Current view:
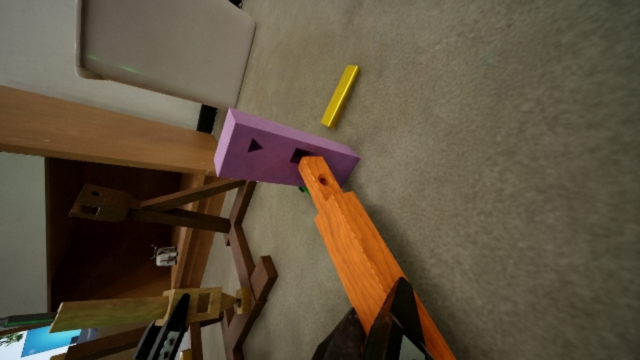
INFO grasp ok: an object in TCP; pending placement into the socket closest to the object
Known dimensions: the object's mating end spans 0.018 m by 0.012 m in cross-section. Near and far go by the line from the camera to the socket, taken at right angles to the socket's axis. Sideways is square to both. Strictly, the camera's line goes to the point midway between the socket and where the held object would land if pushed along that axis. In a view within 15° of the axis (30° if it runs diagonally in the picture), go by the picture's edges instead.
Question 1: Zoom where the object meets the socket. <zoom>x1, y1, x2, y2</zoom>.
<zoom>260, 130, 360, 230</zoom>
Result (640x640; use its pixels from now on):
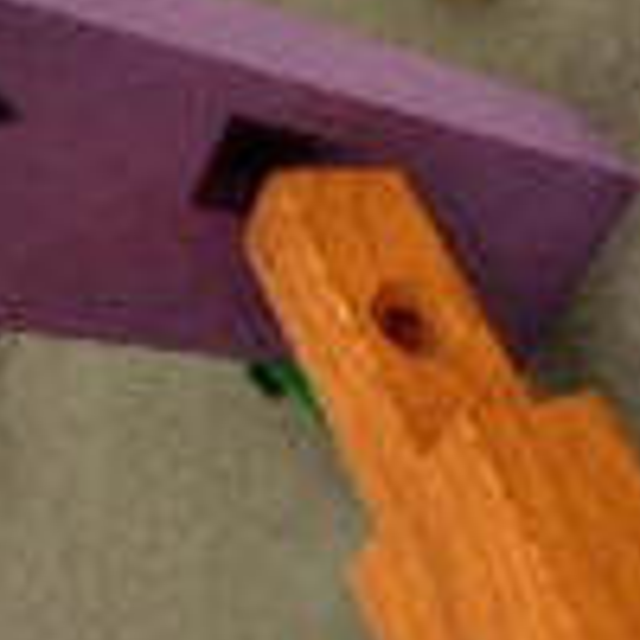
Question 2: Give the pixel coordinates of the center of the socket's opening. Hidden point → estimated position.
[274, 176]
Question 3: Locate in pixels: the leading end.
[320, 203]
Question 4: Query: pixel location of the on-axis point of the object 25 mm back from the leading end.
[401, 360]
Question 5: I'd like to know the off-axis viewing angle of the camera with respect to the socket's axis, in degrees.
41
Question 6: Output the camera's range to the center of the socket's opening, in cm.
16.0 cm
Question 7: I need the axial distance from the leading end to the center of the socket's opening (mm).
3.3
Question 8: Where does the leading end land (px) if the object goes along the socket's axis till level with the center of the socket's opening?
[309, 189]
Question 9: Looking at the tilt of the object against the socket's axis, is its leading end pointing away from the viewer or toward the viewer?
Toward
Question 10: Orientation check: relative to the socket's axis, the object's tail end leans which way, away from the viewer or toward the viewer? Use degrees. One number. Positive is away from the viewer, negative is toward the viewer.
9
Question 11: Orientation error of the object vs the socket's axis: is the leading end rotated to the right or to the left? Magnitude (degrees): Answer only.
7 degrees right
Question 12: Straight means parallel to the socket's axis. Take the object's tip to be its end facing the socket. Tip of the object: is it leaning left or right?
Right.
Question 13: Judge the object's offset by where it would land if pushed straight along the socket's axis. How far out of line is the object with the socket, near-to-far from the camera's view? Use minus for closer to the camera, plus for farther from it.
+5.1 mm
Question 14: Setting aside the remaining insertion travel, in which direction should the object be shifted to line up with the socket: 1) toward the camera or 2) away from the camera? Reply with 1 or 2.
1
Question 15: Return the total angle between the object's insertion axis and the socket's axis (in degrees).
12
